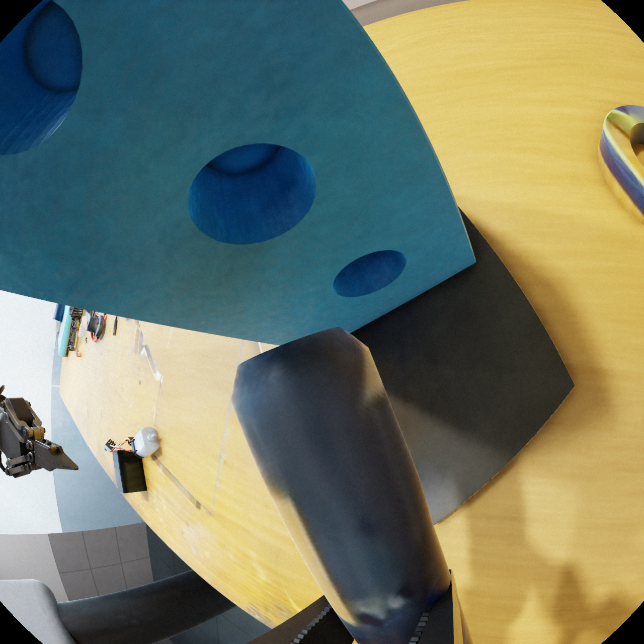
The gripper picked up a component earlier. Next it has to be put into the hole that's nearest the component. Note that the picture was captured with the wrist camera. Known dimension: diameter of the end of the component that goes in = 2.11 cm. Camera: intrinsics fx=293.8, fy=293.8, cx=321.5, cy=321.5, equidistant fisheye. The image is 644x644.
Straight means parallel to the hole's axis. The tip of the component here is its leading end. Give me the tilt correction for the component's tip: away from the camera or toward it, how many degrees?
Away from the camera, 15°

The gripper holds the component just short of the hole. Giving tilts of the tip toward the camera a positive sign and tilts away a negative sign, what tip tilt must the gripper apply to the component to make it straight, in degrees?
-15°

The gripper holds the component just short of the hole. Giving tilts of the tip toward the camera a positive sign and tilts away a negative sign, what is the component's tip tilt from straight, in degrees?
+15°

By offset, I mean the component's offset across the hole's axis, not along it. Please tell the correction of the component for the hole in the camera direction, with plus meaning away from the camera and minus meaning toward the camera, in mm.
-6 mm

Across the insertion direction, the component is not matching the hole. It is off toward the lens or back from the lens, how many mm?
Back from the lens, 6 mm.

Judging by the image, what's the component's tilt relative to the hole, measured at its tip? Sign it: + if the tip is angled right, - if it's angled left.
-5°
